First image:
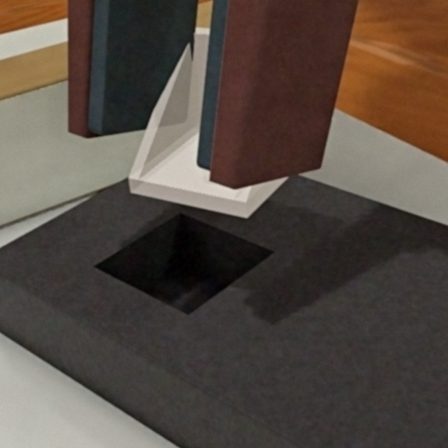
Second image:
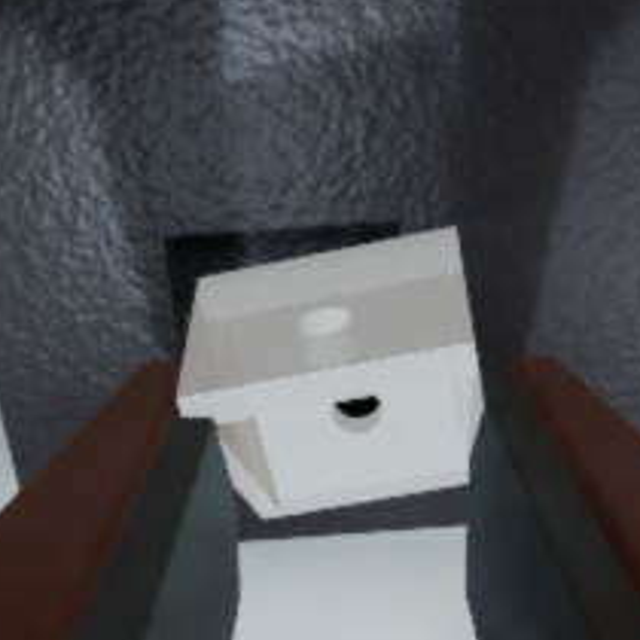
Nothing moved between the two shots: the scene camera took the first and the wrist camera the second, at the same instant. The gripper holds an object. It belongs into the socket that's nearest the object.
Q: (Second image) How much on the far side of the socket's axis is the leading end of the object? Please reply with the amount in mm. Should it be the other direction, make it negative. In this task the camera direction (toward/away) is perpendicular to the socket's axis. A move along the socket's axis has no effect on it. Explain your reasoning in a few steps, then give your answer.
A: The second image: leading end at (352, 375), socket at (290, 345)
The first image: leading end at (222, 172), socket at (183, 259)
Let g be the gap along the axis, d the offset away from the second image's camera, and s the offset to the right in the second image
s ≈ 5.3 mm
In the second image it looks 2.7 mm out along the axis: 0.42 g + 0.91 d - 0.04 s = 2.7
In the first image it looks 13.6 mm out along the axis: 0.83 g - 0.42 d - 0.37 s = 13.6
Solving: g = 16.5 mm, d = -4.4 mm
=> -4.4

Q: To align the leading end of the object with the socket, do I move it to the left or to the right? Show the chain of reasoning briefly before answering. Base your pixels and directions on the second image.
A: Leading end at (352, 375), socket at (290, 345)
Gap along the axis ≈ 16.6 mm
Pushed straight in, it lands at (341, 297)
Its miss has a component of 55.4 px to the right
Scale that way ≈ 10.42 px/mm
Offset = 55.4 / 10.42 = 5.3 mm
=> Left

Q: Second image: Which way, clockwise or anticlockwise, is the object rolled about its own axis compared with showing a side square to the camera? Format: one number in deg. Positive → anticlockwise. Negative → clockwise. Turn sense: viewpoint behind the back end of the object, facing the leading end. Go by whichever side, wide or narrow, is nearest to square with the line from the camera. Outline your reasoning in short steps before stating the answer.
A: Across its leading end, its midline runs from (233, 398) to (474, 352)
Square to the camera, that would run from (229, 377) to (475, 373)
So it's rolled about 11° anticlockwise
=> 11

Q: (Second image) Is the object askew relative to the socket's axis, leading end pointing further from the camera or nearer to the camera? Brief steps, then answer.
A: Leading end at (352, 375)
10 mm back along its center line: (353, 436)
If it were straight, that would be at (360, 432)
The difference has a component of 3.8 px further from the camera
At about 11.3 px/mm, that's 3.8 / 11.3 = 0.3 mm
Its back end leans asin(0.3 / 10) = 2° that way, so its leading end points nearer to the camera
=> Nearer

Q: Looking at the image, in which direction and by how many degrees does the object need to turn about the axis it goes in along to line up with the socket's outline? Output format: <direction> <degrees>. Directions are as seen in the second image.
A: clockwise 9

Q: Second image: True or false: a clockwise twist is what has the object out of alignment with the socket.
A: False
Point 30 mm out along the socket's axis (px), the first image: (176, 96)
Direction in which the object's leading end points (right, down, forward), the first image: [0.14, 0.84, 0.52]
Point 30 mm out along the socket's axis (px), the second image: (300, 508)
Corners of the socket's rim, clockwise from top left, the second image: (163, 236), (400, 220), (404, 442), (193, 457)
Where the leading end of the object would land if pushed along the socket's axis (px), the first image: (223, 258)
